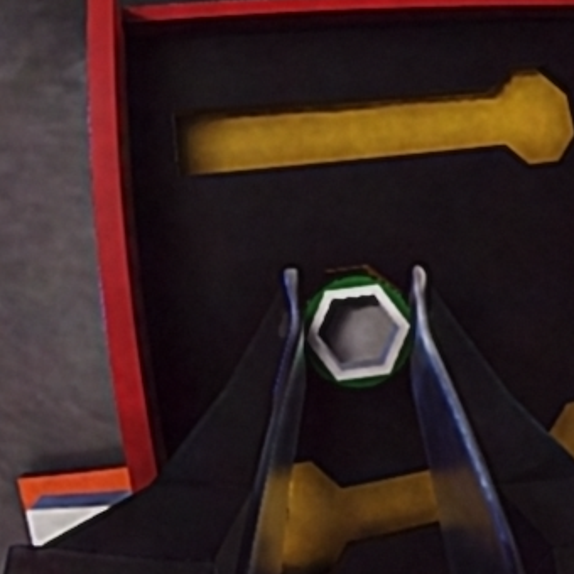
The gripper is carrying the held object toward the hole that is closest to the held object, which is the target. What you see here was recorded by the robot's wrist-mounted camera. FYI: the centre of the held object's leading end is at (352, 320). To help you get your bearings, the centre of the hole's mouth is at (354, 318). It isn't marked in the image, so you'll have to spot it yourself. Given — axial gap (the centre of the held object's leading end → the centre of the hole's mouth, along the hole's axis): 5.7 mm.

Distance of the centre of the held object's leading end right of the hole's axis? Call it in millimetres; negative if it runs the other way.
-1.6
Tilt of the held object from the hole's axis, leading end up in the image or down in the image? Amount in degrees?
5° up
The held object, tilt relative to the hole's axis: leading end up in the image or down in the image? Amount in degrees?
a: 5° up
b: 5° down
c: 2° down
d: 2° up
a
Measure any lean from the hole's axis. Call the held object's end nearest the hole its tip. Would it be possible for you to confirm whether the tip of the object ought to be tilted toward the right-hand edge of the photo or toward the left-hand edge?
It ought to be tilted toward the left-hand edge.
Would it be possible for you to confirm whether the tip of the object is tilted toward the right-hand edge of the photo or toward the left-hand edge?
It is tilted toward the right-hand edge.
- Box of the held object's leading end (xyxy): [304, 271, 401, 367]
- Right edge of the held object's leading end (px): (401, 320)
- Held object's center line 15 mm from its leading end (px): (355, 327)
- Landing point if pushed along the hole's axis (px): (348, 319)
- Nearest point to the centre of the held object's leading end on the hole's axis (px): (359, 319)
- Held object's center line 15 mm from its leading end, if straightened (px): (367, 320)
